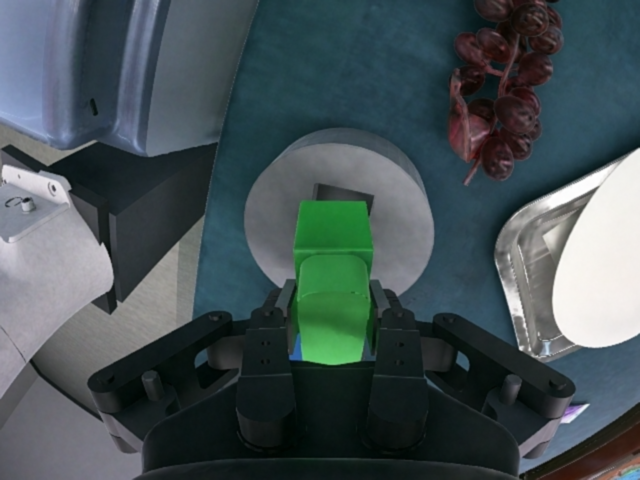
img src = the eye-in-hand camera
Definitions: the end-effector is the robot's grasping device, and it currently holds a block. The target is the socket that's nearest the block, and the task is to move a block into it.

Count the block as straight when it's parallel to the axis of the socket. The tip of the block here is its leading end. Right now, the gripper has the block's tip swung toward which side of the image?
Left
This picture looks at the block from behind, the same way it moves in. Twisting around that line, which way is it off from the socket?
Counterclockwise.
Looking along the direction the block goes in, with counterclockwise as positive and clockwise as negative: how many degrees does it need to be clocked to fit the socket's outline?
-7.8°
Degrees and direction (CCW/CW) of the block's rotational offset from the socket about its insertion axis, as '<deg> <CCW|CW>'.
7.8 CCW
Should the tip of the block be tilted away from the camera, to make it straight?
Yes
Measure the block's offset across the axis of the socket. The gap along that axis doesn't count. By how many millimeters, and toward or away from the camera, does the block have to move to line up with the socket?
1.6 mm away from the camera.
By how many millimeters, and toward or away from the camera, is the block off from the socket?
1.6 mm toward the camera.
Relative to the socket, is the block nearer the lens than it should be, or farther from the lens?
Nearer
